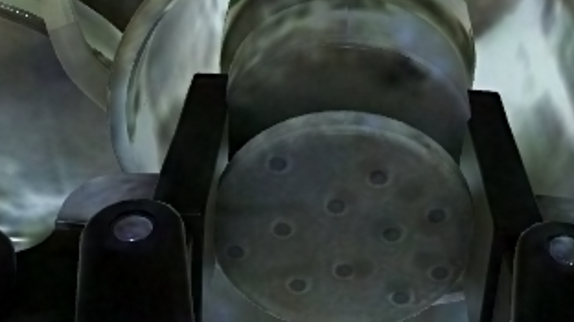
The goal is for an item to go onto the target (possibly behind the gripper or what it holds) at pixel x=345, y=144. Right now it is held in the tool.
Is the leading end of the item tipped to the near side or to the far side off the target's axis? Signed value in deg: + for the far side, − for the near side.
7
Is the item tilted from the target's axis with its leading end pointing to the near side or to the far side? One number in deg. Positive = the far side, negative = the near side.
7
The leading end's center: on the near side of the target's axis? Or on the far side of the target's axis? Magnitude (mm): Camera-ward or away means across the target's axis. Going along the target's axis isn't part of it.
3 mm to the far side
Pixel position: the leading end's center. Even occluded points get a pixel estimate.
(342, 213)
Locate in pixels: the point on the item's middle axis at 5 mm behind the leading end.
(342, 238)
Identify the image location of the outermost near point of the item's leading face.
(345, 106)
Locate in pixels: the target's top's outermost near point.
(348, 43)
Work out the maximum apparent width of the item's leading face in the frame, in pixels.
259
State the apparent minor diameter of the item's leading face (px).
200
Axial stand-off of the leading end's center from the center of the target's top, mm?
11 mm
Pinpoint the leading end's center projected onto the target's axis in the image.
(344, 200)
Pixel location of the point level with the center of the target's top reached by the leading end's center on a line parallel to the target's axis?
(344, 156)
